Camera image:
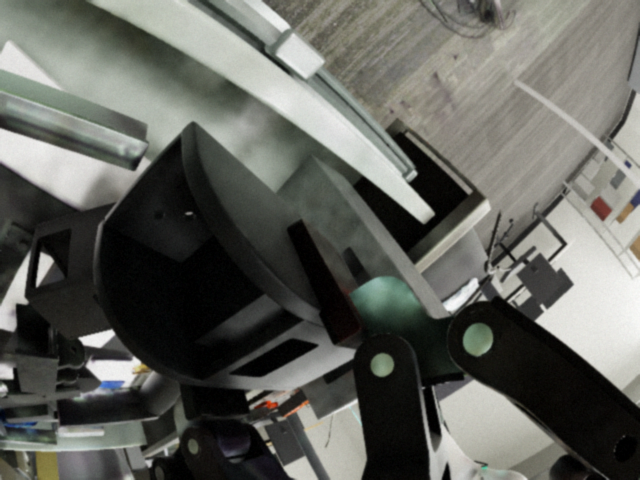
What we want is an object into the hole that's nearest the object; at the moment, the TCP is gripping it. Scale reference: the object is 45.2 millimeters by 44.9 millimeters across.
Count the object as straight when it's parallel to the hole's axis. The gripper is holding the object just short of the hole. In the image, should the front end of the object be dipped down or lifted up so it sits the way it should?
up
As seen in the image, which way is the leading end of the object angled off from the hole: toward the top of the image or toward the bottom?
bottom
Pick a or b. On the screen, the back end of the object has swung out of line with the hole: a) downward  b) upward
b
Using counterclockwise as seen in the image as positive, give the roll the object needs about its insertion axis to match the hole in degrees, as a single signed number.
2
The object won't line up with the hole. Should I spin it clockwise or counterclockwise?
Spin it 2° counterclockwise.
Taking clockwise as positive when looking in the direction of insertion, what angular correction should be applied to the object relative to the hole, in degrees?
-2°
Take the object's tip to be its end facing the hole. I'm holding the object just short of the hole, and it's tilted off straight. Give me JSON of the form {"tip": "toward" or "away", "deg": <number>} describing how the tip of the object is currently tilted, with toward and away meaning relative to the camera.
{"tip": "away", "deg": 8}
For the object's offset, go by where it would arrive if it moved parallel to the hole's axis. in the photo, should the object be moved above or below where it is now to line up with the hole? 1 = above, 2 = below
1
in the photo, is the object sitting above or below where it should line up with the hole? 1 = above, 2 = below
2
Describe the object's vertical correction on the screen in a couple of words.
Move it up
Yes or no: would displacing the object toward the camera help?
No
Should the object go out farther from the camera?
Yes
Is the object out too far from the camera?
No
